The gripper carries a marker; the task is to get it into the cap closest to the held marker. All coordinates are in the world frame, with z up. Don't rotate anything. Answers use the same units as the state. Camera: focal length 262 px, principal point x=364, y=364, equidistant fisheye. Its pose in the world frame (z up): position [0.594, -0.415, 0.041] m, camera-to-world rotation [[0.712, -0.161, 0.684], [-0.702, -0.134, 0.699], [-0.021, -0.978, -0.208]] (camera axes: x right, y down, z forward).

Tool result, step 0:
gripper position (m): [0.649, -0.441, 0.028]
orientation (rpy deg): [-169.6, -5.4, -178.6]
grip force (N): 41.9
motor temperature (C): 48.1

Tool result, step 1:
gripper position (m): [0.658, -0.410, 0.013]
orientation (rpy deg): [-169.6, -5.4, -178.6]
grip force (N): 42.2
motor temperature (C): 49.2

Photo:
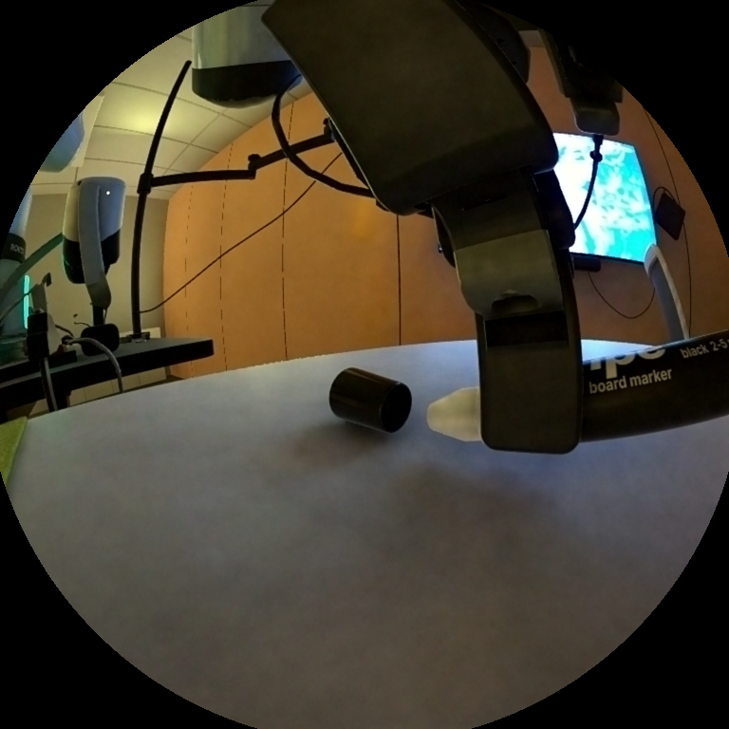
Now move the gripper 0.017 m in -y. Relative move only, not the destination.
[0.000, -0.017, 0.000]
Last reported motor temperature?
49.2 C
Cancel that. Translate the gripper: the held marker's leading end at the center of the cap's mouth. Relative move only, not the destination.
[-0.002, 0.012, 0.000]
